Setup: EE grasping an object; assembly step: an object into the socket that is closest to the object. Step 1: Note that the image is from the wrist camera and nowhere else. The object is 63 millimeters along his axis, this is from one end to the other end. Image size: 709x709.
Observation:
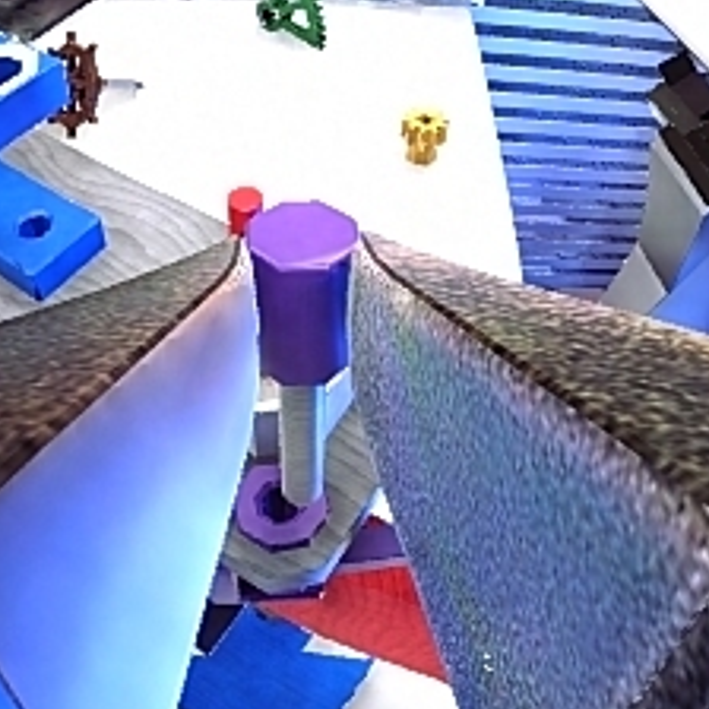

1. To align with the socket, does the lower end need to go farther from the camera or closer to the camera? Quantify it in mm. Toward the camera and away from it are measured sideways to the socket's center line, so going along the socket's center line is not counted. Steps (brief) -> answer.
Lower end at [301, 498], socket at [280, 501]
Gap along the axis ≈ 9.6 mm
Pushed straight in, it lands at [301, 518]
Its miss has a component of 16.4 px closer to the camera
Scale that way ≈ 4.58 px/mm
Offset = 16.4 / 4.58 = 3.6 mm
So: 3.6 mm farther
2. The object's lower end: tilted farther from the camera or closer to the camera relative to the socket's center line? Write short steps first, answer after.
Lower end at [301, 498]
50 mm back along its center line: [302, 307]
If it were straight, that would be at [306, 333]
The difference has a component of 27.3 px farther from the camera
At about 6.01 px/mm, that's 27.3 / 6.01 = 4.5 mm
Its top leans asin(4.5 / 50) = 5° that way, so its lower end points closer to the camera
So: Closer
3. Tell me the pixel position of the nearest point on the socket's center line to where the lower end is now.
[280, 481]
